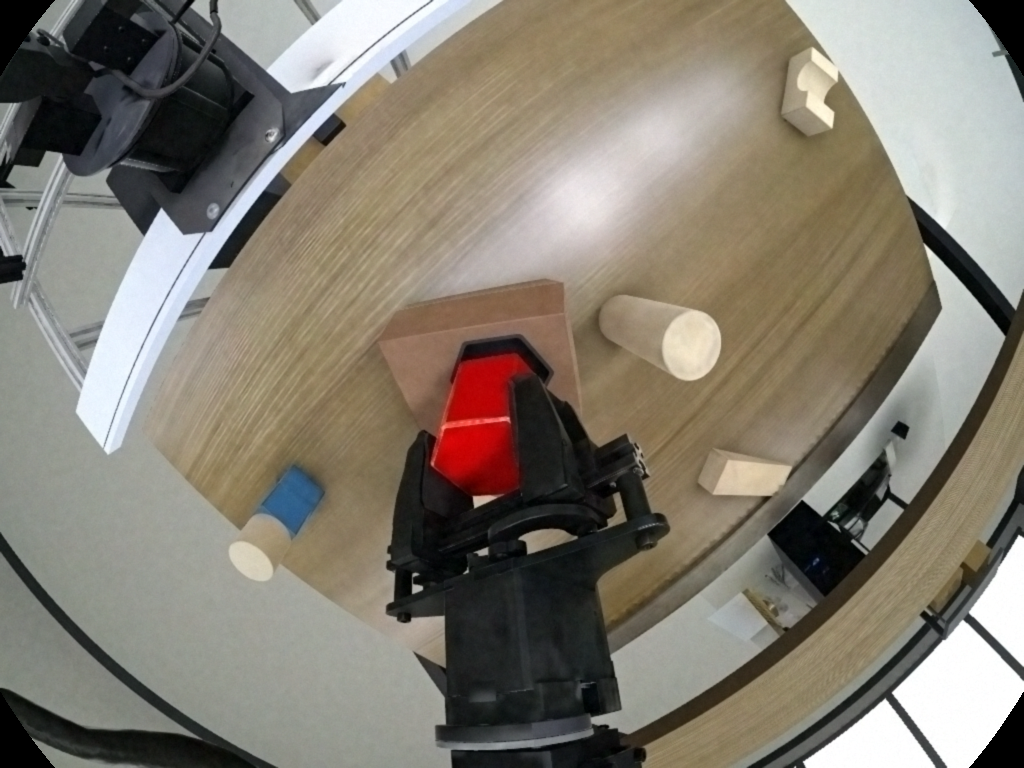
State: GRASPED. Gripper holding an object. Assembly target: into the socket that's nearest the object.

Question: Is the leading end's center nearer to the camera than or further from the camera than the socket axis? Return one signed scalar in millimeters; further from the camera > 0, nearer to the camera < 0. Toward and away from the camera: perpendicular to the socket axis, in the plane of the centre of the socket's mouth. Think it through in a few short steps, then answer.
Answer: Leading end at (497,393), socket at (501,376)
Gap along the axis ≈ 14.2 mm
Pushed straight in, it lands at (501,372)
Its miss has a component of 4.0 px nearer to the camera
Scale that way ≈ 1.73 px/mm
Offset = 4.0 / 1.73 = 2.3 mm
=> -2.3
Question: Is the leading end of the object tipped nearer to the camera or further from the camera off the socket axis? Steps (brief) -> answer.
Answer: Leading end at (497,393)
30 mm back along its center line: (489,442)
If it were straight, that would be at (487,447)
The difference has a component of 4.5 px nearer to the camera
At about 1.79 px/mm, that's 4.5 / 1.79 = 2.5 mm
Its rear end leans asin(2.5 / 30) = 5° that way, so its leading end points further from the camera
=> further
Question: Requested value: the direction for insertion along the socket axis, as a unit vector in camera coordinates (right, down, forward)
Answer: [0.10, -0.64, 0.77]
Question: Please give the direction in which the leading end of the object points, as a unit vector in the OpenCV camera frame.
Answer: [0.07, -0.57, 0.82]
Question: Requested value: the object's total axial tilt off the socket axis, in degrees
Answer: 5°
